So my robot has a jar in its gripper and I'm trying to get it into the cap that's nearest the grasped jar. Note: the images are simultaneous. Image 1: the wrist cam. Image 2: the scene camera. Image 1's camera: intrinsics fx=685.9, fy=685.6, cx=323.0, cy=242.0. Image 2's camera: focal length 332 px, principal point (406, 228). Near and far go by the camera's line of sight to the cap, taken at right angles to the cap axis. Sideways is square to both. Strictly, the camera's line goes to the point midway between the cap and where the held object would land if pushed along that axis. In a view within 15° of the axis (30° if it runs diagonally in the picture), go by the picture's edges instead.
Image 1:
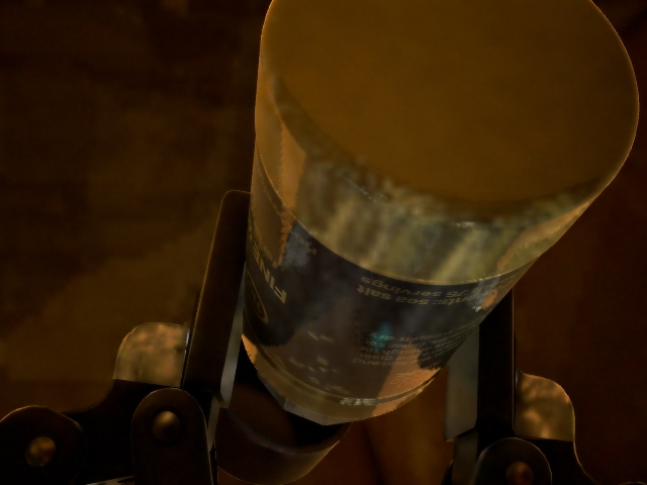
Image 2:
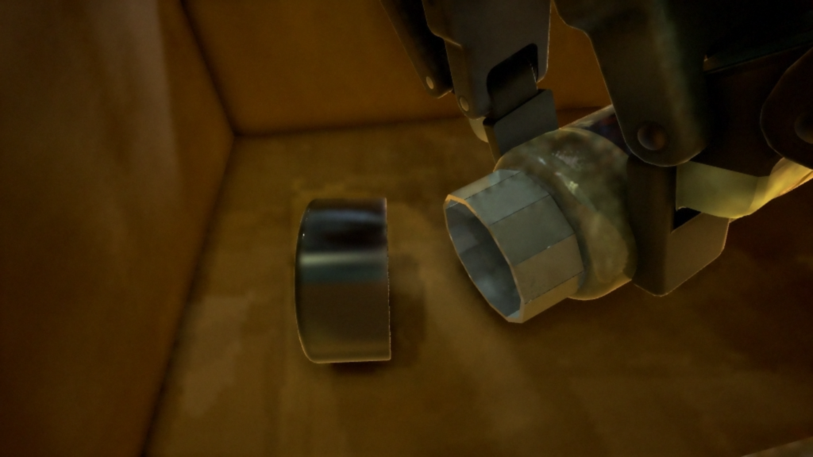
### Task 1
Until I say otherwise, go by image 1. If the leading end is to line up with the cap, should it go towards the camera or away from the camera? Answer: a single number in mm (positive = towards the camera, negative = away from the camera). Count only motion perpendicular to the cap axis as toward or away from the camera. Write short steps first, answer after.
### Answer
Image 1: leading end at (330, 346), cap at (285, 377)
Image 2: leading end at (478, 258), cap at (388, 275)
Let g be the gap along the axis, d the offset away from image 1's camera, and s the offset to the right in image 1
s ≈ 4.2 mm
In image 1 it looks 12.5 mm out along the axis: 0.65 g + 0.76 d - 0.01 s = 12.5
In image 2 it looks 24.3 mm out along the axis: 1.0 g = 24.3
Solving: g = 24.3 mm, d = -4.3 mm
=> -4.3
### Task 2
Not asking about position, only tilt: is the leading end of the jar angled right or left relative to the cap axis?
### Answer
Right
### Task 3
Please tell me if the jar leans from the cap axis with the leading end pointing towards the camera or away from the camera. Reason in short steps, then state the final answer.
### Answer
If it were straight, the jar would be seen about 45° from end-on
It's seen about 21° from end-on
Its rear end leans 45 - 21 = 24° towards the camera, so its leading end points away from the camera
=> Away
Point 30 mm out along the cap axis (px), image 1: (335, 312)
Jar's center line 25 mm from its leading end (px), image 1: (347, 306)
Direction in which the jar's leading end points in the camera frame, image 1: [-0.13, 0.47, 0.87]
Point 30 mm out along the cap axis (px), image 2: (494, 271)
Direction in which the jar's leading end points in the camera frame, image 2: [-0.89, 0.44, -0.14]
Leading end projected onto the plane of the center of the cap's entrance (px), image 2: (388, 261)
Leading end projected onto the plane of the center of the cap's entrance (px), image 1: (290, 397)
